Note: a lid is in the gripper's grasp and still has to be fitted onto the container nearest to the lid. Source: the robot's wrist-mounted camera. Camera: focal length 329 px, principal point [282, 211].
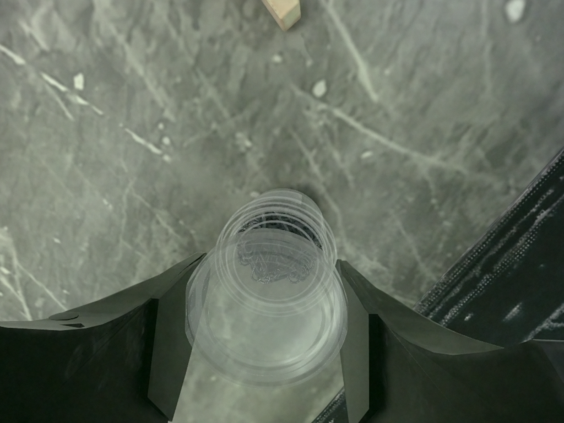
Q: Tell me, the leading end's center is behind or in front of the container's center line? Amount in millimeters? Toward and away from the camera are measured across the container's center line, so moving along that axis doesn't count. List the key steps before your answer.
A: Leading end at [267, 301], container at [275, 262]
Gap along the axis ≈ 32.3 mm
Pushed straight on, it lands at [274, 266]
Its miss has a component of 4.0 px away from the viewer
Scale that way ≈ 1.93 px/mm
Offset = 4.0 / 1.93 = 2.1 mm
=> 2.1 mm behind
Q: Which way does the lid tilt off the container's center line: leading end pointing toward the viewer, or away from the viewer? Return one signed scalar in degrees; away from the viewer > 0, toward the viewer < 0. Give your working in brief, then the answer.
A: Leading end at [267, 301]
10 mm back along its center line: [265, 315]
If it were straight, that would be at [264, 316]
The difference has a component of 1.4 px toward the viewer
At about 2.48 px/mm, that's 1.4 / 2.48 = 0.6 mm
Its rear end leans asin(0.6 / 10) = 3° that way, so its leading end points away from the viewer
=> 3
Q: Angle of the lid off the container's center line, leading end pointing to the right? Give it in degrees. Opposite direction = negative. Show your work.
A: Leading end at [267, 301]
10 mm back along its center line: [265, 315]
If it were straight, that would be at [264, 316]
The difference has a component of 0.6 px to the right
At about 2.82 px/mm, that's 0.6 / 2.82 = 0.2 mm
Its rear end leans asin(0.2 / 10) = 1° that way, so its leading end points to the left
=> -1
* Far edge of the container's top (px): [265, 307]
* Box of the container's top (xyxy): [225, 213, 326, 308]
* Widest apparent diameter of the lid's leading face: 153 px
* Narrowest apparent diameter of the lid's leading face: 140 px
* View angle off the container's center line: 24°
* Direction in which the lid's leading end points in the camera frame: [0.04, -0.21, 0.98]
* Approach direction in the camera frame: [0.07, -0.25, 0.96]
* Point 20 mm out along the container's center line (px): [271, 282]
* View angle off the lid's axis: 28°
